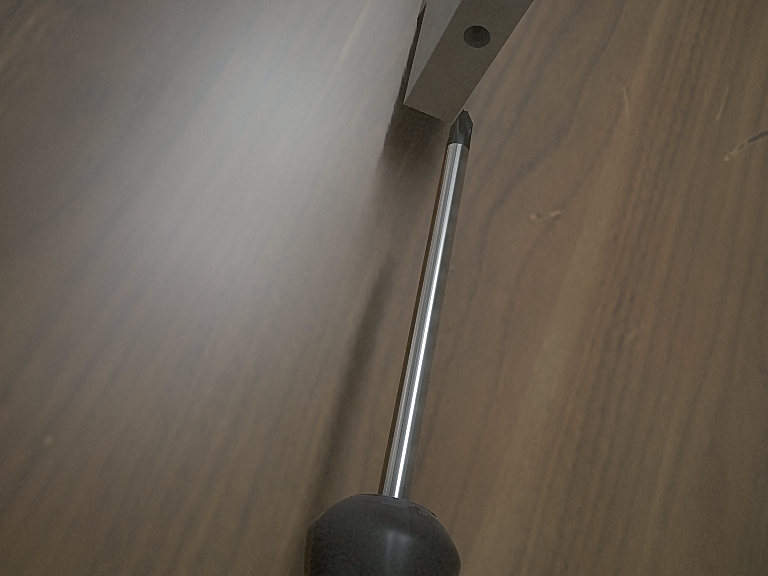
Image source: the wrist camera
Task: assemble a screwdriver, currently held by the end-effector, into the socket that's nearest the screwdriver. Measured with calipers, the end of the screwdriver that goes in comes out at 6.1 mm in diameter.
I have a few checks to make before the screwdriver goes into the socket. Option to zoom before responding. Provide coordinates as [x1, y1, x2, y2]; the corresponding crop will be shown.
[350, 0, 580, 230]
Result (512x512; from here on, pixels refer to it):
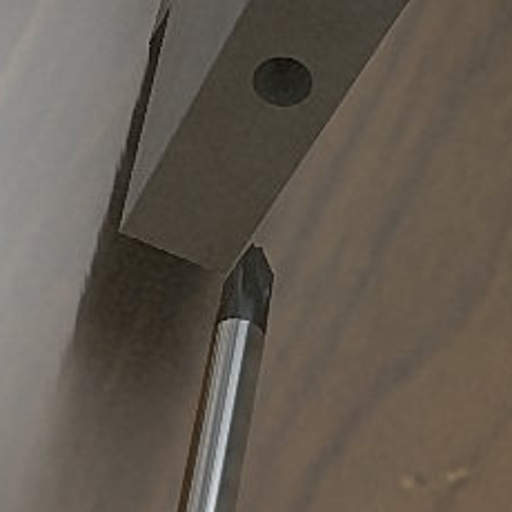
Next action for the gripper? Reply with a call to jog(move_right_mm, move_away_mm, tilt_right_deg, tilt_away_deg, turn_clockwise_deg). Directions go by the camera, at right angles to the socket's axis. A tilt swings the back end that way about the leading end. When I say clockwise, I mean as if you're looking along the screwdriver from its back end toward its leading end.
jog(0.0, -2.4, 1, 0, 0)
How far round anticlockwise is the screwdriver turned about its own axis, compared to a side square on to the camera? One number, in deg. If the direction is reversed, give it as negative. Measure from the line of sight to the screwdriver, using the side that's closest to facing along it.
-18
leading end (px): [254, 249]
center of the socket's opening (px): [282, 82]
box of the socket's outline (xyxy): [252, 56, 312, 106]
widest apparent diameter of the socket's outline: 60 px
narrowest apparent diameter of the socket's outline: 49 px
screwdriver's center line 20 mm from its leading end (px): [230, 378]
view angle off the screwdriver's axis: 44°
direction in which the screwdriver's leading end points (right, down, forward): [0.19, -0.84, 0.51]
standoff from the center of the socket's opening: 26.3 mm
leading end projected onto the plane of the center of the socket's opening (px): [280, 97]
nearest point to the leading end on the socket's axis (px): [257, 233]
